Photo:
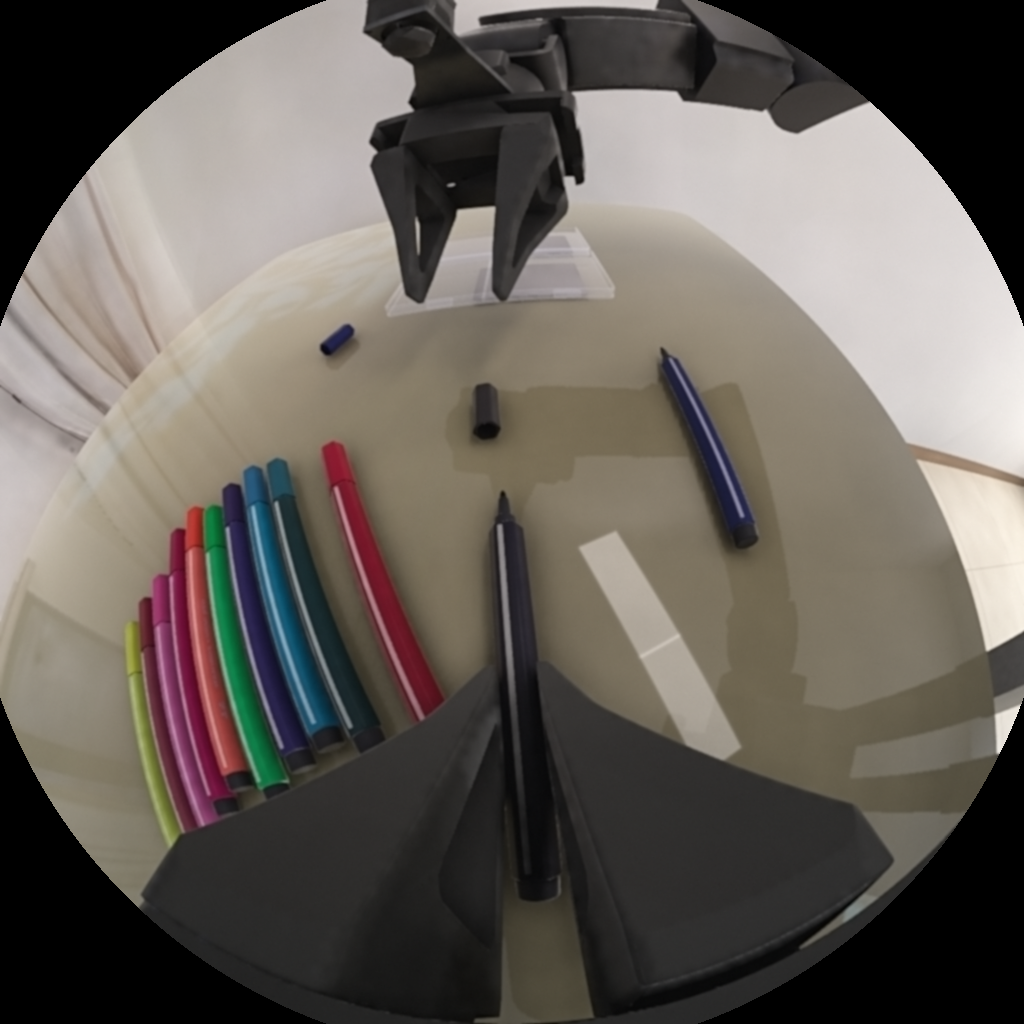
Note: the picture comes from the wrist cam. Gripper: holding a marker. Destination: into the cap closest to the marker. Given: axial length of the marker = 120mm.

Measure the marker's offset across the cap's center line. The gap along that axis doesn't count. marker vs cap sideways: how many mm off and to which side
4 mm, right
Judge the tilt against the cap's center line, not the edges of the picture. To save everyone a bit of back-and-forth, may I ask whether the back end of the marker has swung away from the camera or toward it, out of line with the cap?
Toward
